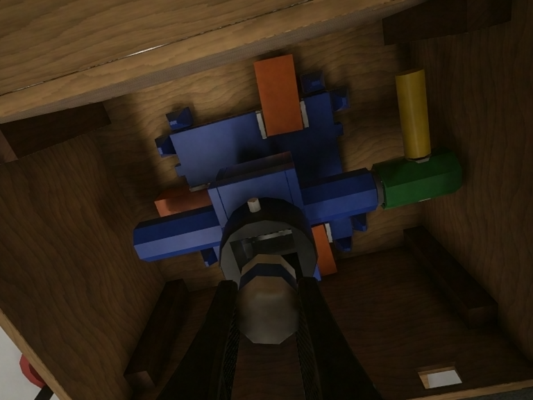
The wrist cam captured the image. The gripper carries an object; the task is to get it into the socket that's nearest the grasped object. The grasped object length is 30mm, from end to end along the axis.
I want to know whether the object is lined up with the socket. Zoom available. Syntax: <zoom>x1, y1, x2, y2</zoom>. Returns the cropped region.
<zoom>180, 170, 370, 360</zoom>
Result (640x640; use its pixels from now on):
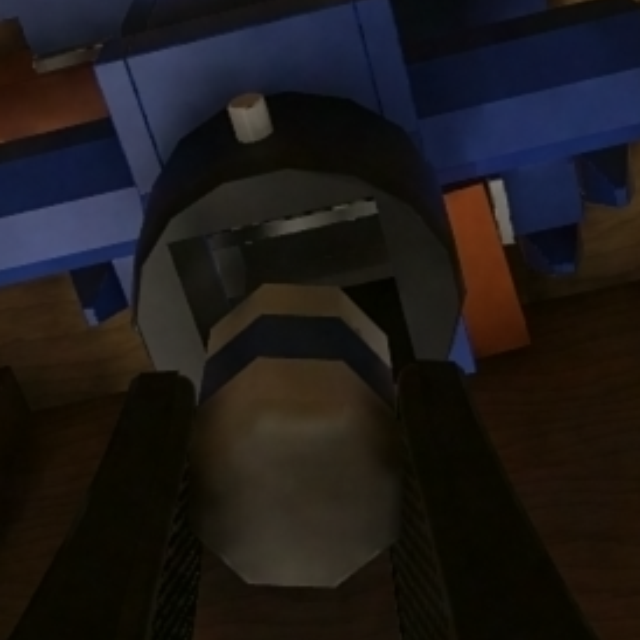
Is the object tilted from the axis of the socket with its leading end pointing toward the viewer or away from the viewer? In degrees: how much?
away, 8°
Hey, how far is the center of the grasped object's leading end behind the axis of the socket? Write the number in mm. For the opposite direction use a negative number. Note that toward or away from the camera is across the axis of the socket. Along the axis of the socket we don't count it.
0.4
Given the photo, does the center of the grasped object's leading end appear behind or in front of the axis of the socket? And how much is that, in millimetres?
behind, 0.4 mm
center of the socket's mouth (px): x=297, y=312
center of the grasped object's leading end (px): x=297, y=356
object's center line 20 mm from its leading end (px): x=296, y=449
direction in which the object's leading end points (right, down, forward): [0.01, -0.27, 0.96]
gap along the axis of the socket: 9.0 mm
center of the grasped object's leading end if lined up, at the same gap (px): x=297, y=354
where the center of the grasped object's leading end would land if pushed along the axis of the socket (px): x=297, y=315
